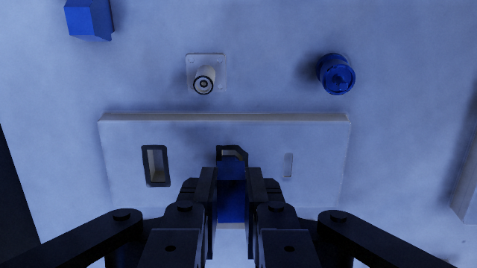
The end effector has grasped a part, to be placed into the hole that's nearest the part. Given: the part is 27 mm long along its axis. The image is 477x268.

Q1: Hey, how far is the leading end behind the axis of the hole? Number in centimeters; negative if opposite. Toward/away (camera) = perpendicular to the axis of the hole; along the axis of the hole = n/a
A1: +0.01
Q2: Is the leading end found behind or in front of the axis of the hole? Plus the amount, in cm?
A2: 0.01 cm behind
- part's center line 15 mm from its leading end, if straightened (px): [230, 189]
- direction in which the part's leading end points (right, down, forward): [-0.02, -0.40, 0.92]
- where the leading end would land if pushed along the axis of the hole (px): [231, 166]
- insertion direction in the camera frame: [0.00, -0.47, 0.88]
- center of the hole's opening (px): [231, 166]
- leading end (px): [230, 170]
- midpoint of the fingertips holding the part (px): [230, 194]
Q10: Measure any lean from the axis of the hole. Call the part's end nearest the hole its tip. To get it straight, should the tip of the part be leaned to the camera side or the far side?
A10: Lean it 5° to the camera side.
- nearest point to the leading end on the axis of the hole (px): [231, 170]
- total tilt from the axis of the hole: 5°
